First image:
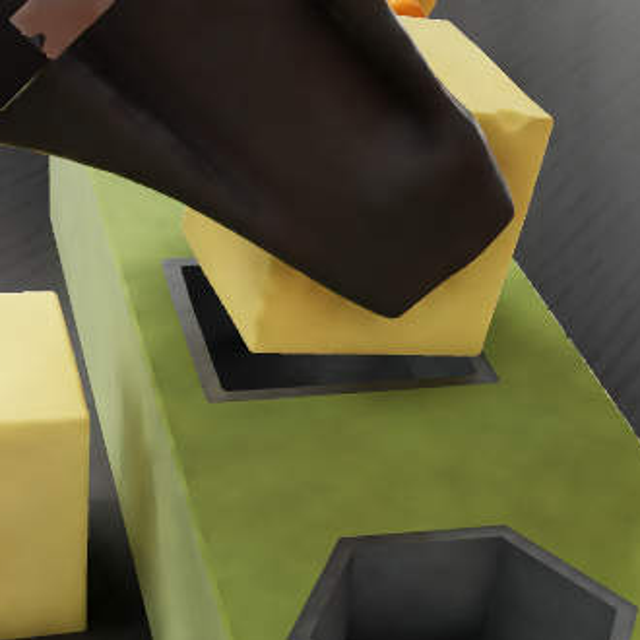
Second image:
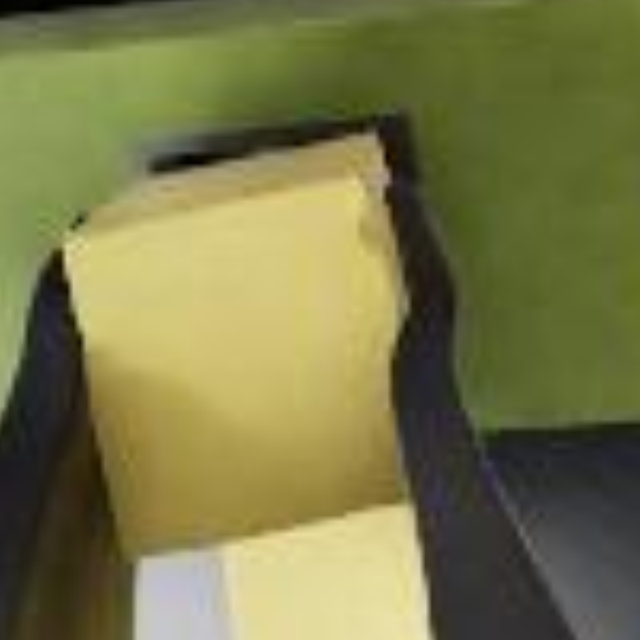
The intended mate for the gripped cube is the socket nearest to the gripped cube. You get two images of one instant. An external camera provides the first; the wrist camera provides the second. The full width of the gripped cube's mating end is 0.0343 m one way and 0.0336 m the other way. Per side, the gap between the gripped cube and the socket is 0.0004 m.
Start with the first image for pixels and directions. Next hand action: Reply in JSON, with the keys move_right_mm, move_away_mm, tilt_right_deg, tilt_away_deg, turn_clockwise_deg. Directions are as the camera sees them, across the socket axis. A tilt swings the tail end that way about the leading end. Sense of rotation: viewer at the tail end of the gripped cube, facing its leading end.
{"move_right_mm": -0.3, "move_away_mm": 0.1, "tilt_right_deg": -8, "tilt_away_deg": -2, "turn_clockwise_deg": 6}
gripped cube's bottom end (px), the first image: (326, 293)
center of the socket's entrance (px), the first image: (322, 319)
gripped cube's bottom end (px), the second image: (286, 277)
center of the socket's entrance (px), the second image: (288, 266)
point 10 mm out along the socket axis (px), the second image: (280, 298)
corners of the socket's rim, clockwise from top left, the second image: (148, 156), (400, 132), (430, 376), (181, 394)
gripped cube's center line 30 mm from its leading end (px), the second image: (254, 353)
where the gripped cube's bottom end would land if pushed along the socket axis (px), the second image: (289, 264)
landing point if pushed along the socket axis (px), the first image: (324, 319)
